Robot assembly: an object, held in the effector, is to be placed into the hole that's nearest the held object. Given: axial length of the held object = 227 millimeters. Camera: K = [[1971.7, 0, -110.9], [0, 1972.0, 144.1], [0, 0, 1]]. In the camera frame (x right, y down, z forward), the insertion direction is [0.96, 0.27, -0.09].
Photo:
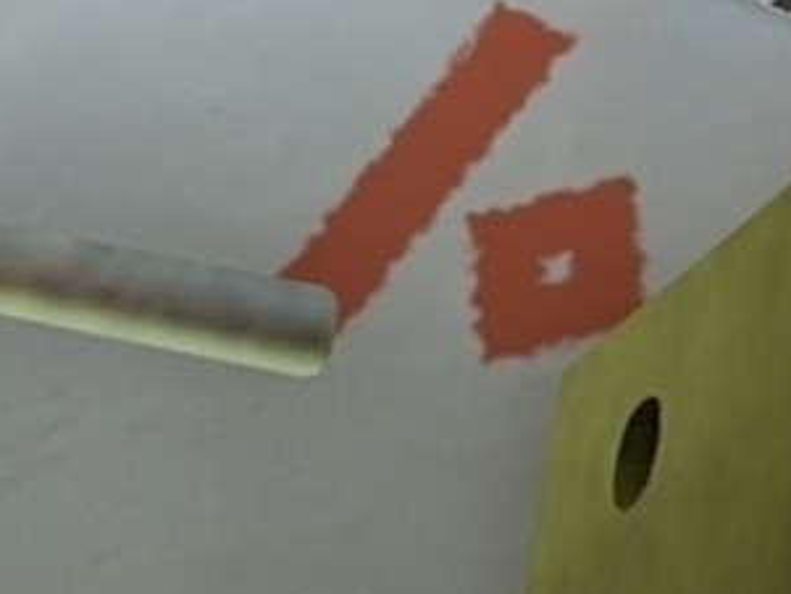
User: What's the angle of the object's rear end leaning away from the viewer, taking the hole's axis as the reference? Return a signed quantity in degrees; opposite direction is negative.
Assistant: 2
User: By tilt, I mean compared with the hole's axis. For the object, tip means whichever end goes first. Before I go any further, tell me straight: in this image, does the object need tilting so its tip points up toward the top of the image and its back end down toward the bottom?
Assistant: No
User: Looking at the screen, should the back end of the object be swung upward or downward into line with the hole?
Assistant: upward
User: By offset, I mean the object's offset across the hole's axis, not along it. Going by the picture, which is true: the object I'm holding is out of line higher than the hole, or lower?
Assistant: higher
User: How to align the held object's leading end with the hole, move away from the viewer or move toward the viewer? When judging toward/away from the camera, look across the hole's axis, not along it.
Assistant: away
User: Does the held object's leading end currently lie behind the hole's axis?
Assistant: no
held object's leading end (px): (330, 335)
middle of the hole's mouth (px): (636, 452)
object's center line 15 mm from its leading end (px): (94, 287)
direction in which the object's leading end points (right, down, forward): [0.97, 0.19, -0.12]
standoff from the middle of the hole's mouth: 20.3 mm
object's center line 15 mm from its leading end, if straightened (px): (99, 268)
